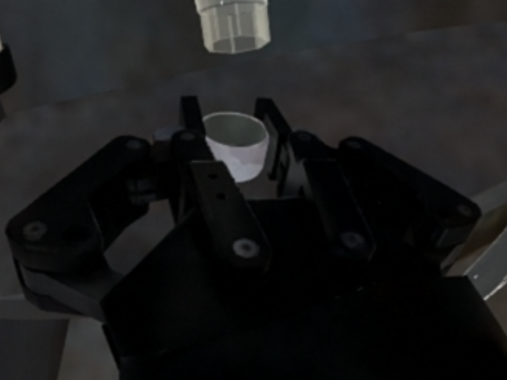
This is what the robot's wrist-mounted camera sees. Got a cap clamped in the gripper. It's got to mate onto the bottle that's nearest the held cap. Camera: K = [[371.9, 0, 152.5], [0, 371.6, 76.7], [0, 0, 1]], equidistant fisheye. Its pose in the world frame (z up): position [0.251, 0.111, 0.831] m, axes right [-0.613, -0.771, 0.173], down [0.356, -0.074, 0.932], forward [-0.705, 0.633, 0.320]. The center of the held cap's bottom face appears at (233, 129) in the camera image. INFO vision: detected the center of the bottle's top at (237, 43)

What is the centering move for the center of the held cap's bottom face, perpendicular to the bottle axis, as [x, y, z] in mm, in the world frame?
[-2.3, -4.2, 0.0]

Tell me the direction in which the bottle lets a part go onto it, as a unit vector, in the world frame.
[0.00, 0.00, -1.00]

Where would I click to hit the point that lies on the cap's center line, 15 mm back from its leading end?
(229, 158)

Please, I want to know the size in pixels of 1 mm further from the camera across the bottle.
0.7

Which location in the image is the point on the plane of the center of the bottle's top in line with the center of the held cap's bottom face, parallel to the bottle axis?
(224, 44)

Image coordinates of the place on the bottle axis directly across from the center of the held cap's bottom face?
(245, 127)
